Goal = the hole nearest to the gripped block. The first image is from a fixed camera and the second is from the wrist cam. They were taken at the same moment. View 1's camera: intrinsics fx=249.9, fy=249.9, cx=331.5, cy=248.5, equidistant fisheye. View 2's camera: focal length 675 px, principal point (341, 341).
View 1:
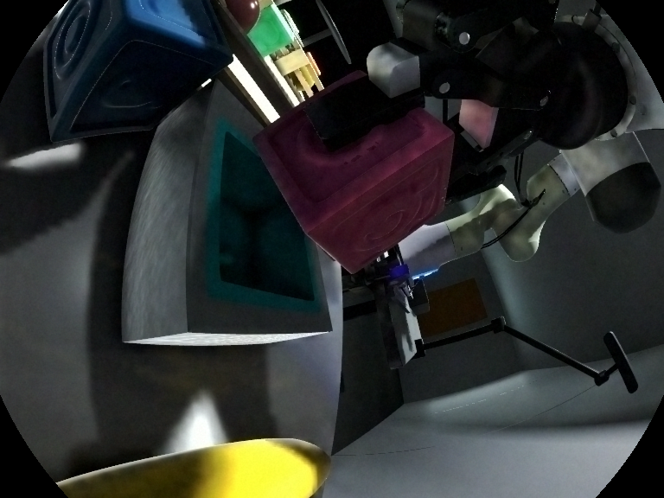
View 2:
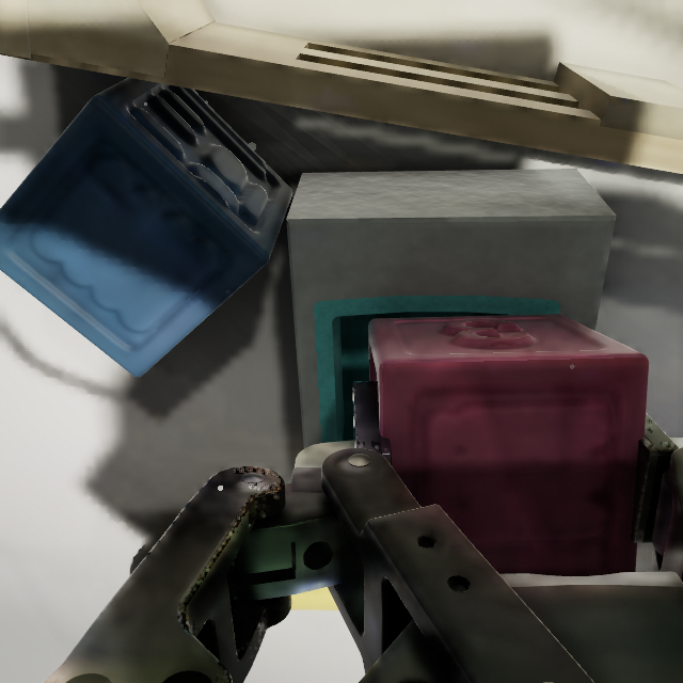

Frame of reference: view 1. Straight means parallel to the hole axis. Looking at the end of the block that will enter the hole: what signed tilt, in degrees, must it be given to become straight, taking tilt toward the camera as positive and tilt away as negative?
-14°
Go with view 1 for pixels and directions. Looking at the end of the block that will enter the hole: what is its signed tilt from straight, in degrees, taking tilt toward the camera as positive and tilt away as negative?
14°
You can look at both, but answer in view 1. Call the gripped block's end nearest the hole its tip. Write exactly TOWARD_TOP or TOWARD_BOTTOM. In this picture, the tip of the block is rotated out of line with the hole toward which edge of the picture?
TOWARD_BOTTOM
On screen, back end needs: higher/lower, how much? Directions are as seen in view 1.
Lower, 14°
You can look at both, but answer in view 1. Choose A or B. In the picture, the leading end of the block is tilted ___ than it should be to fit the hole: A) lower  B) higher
A
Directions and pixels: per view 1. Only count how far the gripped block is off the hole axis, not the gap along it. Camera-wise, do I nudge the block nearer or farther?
nearer
